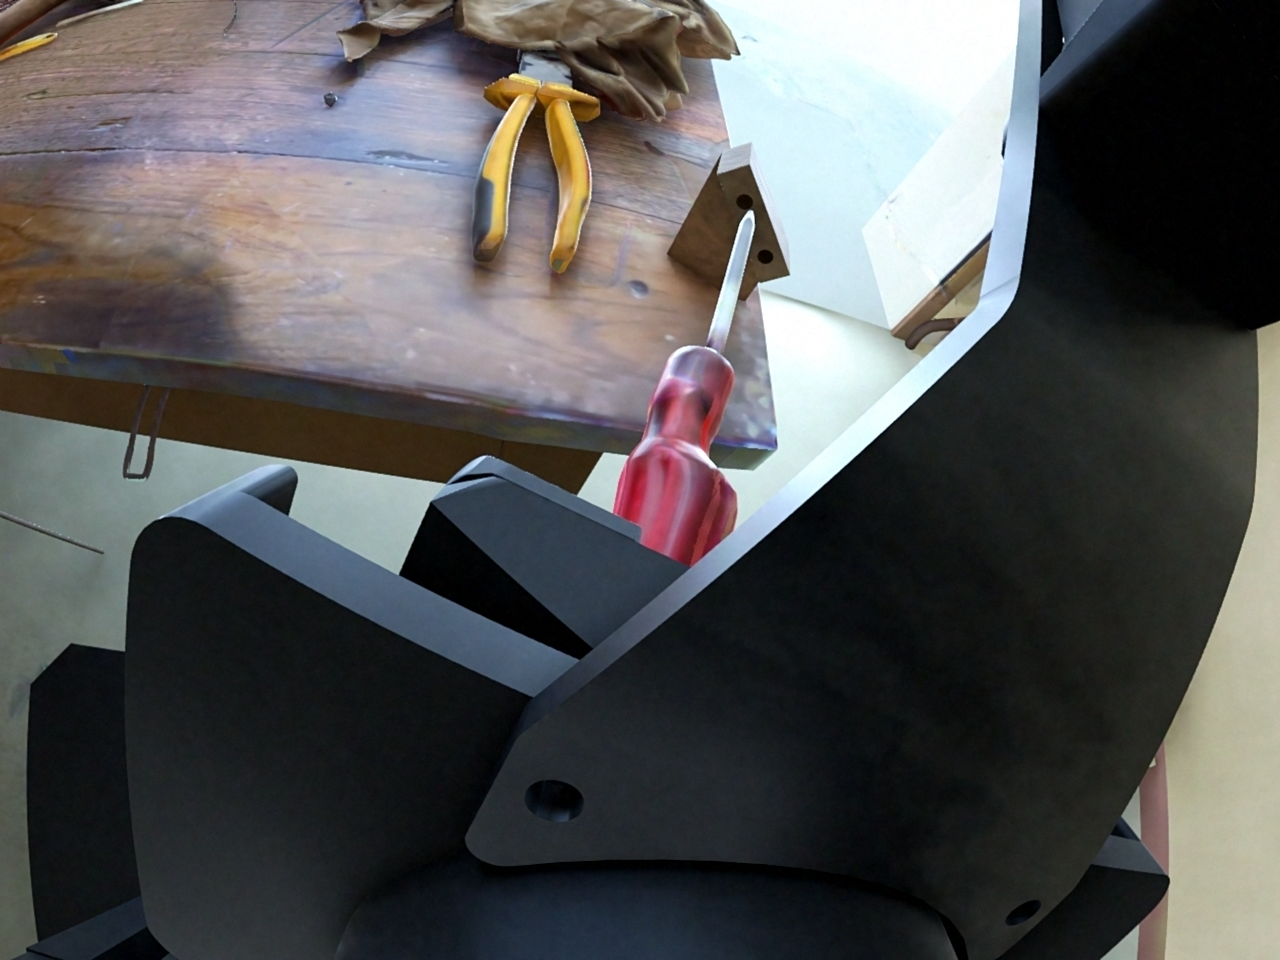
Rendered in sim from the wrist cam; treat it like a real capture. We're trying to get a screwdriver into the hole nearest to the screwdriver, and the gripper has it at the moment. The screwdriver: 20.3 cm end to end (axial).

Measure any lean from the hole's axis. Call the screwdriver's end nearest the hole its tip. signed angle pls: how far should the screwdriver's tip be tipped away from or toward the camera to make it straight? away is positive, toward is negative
+8°
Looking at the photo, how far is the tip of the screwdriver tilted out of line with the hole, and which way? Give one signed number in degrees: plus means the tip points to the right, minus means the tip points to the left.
6°
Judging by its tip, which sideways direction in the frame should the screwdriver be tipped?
Left
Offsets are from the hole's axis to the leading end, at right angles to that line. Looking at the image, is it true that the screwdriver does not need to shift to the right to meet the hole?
Yes
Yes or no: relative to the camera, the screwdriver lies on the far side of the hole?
Yes
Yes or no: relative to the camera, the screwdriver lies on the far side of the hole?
Yes
